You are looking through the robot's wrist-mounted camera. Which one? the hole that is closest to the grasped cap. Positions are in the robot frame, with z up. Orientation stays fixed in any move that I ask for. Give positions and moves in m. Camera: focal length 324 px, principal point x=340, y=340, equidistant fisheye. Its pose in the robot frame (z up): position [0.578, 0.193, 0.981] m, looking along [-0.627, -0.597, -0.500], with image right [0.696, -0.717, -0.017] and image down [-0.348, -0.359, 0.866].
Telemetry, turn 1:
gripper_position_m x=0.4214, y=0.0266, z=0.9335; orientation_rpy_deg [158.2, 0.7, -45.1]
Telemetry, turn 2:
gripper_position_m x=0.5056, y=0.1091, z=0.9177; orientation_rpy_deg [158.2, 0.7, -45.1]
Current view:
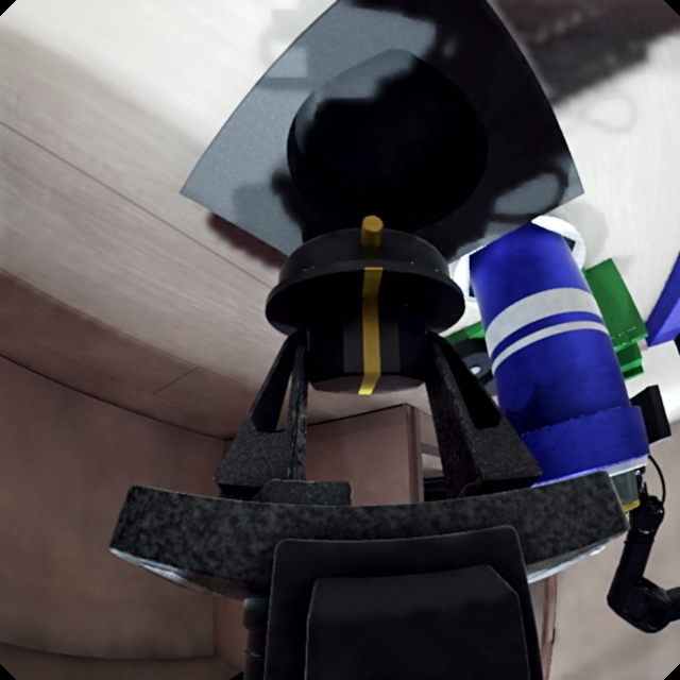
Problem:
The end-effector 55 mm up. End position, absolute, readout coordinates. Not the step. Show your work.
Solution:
Now at x=0.5056, y=0.1091, z=0.9177
Move by x=0.0000, y=0.0000, z=0.0550
x: 0.5056 + 0.0000 = 0.5056
y: 0.1091 + 0.0000 = 0.1091
z: 0.9177 + 0.0550 = 0.9727
Final answer: x=0.5056, y=0.1091, z=0.9727
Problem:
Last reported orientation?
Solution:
[158.2, 0.7, -45.1]
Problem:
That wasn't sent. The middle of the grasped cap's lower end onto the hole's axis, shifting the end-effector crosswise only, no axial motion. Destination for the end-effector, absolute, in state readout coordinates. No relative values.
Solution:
x=0.5397, y=0.1299, z=0.9177
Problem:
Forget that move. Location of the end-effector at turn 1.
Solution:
x=0.4214, y=0.0266, z=0.9335
